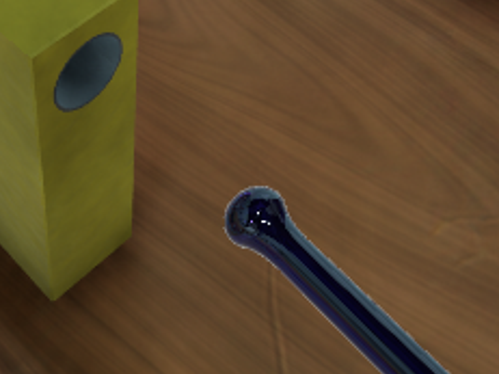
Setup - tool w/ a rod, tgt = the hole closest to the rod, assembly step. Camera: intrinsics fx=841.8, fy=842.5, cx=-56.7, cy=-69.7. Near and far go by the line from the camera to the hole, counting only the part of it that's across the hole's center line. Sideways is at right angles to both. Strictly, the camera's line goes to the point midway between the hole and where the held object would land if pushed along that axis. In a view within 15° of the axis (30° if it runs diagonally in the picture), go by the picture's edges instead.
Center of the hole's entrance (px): (88, 72)
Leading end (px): (235, 198)
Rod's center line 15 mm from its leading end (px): (315, 276)
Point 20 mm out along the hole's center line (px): (180, 147)
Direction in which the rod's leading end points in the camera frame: [-0.52, -0.52, 0.67]
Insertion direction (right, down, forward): [-0.59, -0.46, 0.67]
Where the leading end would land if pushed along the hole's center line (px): (104, 90)
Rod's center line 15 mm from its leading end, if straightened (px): (322, 269)

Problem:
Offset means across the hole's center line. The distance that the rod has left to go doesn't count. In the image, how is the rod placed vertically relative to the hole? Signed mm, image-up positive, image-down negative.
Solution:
-1 mm

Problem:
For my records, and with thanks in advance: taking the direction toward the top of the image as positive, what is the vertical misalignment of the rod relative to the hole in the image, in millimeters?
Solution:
-1 mm

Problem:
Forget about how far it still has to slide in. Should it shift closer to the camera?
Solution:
Yes

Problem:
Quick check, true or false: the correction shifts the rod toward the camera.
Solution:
True

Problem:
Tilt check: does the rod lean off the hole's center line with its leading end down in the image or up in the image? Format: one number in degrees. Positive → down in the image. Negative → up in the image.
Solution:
-5

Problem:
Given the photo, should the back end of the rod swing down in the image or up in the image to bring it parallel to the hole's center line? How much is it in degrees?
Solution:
5° up

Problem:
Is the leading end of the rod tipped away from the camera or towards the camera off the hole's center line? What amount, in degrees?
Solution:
1° away
